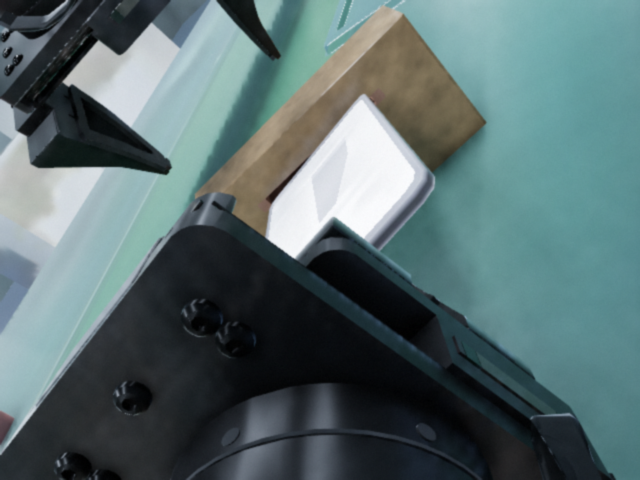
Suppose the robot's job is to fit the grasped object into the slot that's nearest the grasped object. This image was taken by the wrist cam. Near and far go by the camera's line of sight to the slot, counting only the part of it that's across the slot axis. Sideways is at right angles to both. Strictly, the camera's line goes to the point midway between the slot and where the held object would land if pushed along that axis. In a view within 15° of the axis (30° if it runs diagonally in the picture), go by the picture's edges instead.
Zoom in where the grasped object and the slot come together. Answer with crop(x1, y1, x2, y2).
crop(210, 40, 490, 320)
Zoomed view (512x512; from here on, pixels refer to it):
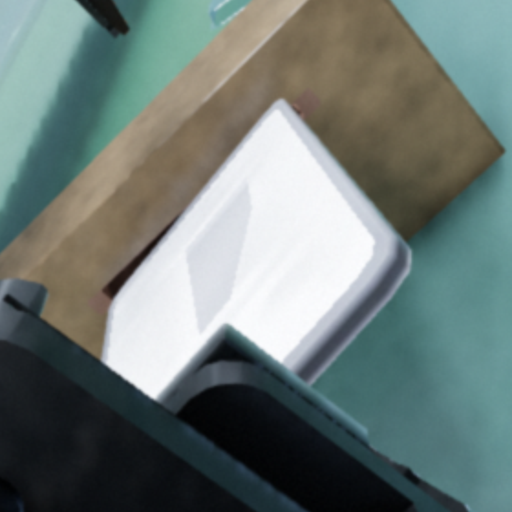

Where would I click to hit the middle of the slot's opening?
[201, 205]

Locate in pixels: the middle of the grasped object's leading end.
[197, 205]

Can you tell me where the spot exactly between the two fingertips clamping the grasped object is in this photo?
[216, 399]

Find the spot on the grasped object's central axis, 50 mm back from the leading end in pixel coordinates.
[203, 248]

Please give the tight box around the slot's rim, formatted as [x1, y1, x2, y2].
[100, 103, 306, 302]

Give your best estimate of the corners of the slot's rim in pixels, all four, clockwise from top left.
[100, 290], [294, 103], [306, 116], [114, 302]

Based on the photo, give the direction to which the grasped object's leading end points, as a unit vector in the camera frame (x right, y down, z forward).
[-0.03, -0.37, 0.93]

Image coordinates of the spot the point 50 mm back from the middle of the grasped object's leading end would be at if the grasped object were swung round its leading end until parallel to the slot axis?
[236, 269]

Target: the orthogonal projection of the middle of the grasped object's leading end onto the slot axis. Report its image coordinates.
[207, 215]

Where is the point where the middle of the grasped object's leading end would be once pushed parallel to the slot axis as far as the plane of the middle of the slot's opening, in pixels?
[191, 196]

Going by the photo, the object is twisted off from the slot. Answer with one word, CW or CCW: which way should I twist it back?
CW

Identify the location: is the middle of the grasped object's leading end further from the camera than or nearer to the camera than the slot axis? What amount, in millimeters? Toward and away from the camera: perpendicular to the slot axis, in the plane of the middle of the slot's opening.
nearer, 4.4 mm

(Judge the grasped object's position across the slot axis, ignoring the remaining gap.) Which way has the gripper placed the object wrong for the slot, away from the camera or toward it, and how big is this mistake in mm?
Toward the camera, 4.4 mm.

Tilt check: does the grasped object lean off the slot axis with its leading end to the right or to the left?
right

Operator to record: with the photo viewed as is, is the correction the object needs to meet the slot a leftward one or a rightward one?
Rightward

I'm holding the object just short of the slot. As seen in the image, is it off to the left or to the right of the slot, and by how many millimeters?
To the left, 1.1 mm

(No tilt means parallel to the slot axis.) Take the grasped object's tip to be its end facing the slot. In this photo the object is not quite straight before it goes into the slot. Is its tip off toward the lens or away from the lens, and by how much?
Away from the lens, 12°

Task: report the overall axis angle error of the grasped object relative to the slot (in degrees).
13 degrees
